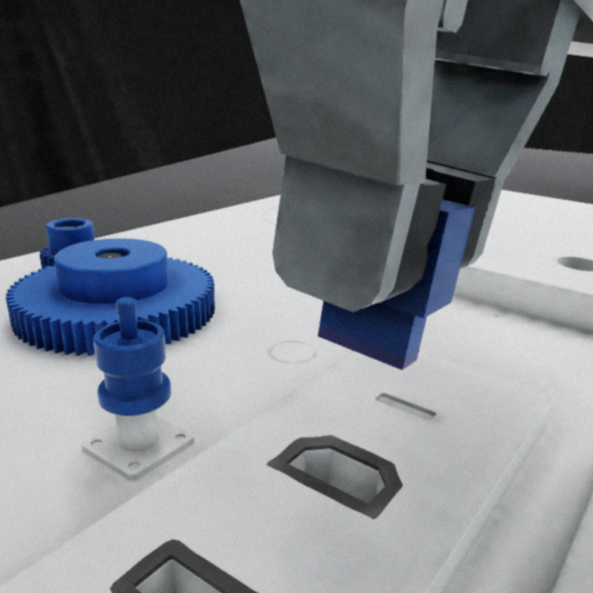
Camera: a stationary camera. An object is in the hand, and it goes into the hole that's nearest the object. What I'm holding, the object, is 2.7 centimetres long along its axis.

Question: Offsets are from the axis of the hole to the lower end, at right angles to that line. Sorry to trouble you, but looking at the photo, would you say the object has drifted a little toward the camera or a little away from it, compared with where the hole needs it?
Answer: away
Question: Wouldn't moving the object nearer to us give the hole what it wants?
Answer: Yes
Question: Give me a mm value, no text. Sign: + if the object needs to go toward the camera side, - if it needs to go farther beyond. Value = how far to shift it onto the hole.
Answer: 2.4
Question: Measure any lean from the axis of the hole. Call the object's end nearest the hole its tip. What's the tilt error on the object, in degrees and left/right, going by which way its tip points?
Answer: 6° left
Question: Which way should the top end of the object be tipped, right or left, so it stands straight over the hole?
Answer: It should be tipped left.
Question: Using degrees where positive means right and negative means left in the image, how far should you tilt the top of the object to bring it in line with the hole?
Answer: -6°
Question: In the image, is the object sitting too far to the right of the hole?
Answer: Yes
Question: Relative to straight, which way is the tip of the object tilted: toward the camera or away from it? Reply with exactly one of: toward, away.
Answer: toward
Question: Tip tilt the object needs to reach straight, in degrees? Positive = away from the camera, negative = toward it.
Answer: +4°
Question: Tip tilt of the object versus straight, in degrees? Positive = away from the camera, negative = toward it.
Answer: -4°
